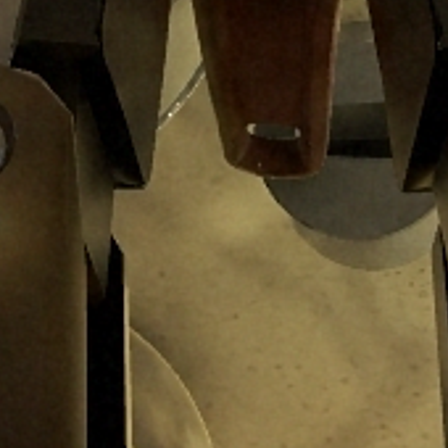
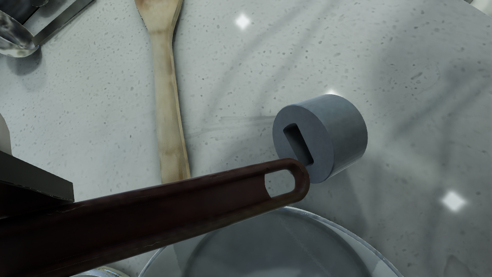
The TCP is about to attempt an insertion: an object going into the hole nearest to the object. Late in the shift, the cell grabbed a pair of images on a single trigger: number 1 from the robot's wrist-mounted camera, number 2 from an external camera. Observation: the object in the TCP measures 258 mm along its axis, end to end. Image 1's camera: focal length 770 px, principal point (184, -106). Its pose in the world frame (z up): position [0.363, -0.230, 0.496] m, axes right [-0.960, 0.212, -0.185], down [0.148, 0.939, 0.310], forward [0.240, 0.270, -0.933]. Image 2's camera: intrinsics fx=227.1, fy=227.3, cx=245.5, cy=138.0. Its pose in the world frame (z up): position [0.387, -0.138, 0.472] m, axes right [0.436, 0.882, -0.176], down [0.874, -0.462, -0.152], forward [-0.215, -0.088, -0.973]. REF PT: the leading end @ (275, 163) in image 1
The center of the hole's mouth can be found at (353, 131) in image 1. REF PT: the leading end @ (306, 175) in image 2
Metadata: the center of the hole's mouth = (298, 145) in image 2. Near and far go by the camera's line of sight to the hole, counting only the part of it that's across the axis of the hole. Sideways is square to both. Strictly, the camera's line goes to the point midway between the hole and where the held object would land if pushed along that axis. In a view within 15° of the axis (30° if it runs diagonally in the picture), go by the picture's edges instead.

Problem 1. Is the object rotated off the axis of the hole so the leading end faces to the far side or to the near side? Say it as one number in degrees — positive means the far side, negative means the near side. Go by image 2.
0

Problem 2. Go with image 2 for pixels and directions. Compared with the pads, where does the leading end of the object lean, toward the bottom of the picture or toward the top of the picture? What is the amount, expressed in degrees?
0°

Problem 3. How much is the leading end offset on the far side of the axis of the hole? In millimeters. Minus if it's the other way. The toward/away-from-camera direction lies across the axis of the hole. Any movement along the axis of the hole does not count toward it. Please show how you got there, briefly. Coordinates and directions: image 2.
Image 2: leading end at (306, 175), hole at (298, 145)
Image 1: leading end at (275, 163), hole at (353, 131)
Let g be the gap along the axis, d the offset away from image 2's camera, and s the offset downward in image 2
s ≈ 15.2 mm
In image 2 it looks 2.8 mm out along the axis: 0.76 g + 0.65 d - 0.05 s = 2.8
In image 1 it looks -2.0 mm out along the axis: 0.36 g + 0.91 d + 0.22 s = -2.0
Solving: g = 14.7 mm, d = -11.7 mm
Answer: -11.7

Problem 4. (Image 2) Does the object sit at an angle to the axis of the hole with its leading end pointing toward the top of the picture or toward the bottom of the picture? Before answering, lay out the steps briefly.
Leading end at (306, 175)
50 mm back along its center line: (203, 201)
If it were straight, that would be at (210, 225)
The difference has a component of 24.9 px toward the top of the picture
At about 2.77 px/mm, that's 24.9 / 2.77 = 9.0 mm
Its rear end leans asin(9.0 / 50) = 10° that way, so its leading end points toward the bottom of the picture
Answer: down

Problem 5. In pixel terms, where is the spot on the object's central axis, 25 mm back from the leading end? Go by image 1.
(273, 117)

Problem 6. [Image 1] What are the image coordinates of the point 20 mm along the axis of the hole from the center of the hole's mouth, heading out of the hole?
(342, 96)

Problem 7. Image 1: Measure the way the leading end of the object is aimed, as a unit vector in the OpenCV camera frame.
[0.10, 0.61, 0.79]

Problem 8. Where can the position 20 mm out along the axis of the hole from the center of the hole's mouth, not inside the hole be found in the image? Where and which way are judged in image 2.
(271, 157)

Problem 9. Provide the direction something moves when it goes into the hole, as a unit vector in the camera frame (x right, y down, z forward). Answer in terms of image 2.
[0.82, -0.29, 0.48]

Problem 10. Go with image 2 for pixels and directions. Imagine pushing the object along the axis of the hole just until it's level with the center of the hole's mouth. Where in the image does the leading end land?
(325, 164)

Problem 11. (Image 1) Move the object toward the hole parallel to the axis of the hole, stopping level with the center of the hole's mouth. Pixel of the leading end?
(287, 184)

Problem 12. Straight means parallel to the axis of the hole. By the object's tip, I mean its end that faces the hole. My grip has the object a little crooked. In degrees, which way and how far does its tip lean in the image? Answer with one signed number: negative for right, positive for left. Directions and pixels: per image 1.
10°

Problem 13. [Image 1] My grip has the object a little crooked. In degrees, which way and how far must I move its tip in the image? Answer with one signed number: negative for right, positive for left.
-10°
